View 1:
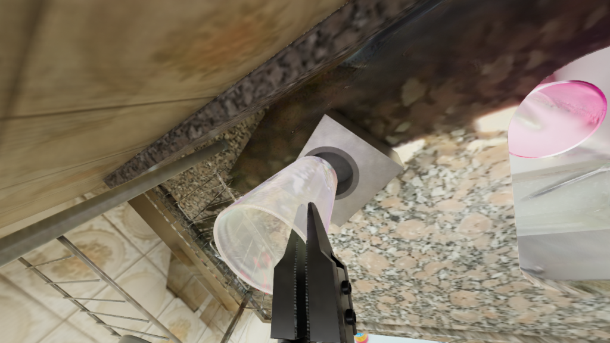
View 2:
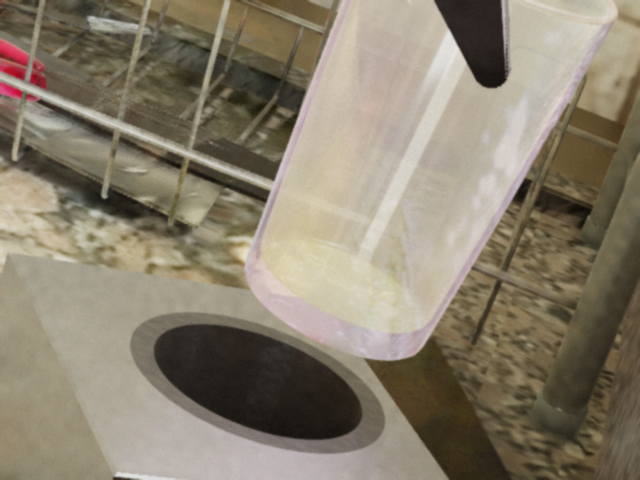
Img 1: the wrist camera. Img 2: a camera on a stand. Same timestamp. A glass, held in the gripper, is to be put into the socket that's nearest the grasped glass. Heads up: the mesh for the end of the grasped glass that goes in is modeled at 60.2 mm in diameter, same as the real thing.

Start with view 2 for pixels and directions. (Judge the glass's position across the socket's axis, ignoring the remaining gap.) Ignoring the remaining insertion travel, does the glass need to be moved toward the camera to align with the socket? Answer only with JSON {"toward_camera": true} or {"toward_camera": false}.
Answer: {"toward_camera": true}

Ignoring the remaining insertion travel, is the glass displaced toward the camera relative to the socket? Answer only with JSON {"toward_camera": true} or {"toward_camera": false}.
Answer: {"toward_camera": false}

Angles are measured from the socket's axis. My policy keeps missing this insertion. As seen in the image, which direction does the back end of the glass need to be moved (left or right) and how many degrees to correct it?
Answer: Left, 4 degrees

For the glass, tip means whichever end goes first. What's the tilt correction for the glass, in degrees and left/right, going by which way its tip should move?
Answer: 4° right

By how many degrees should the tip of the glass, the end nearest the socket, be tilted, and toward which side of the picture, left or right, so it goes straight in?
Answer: 4° to the right

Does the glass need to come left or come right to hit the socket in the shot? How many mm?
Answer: Left, 12 mm
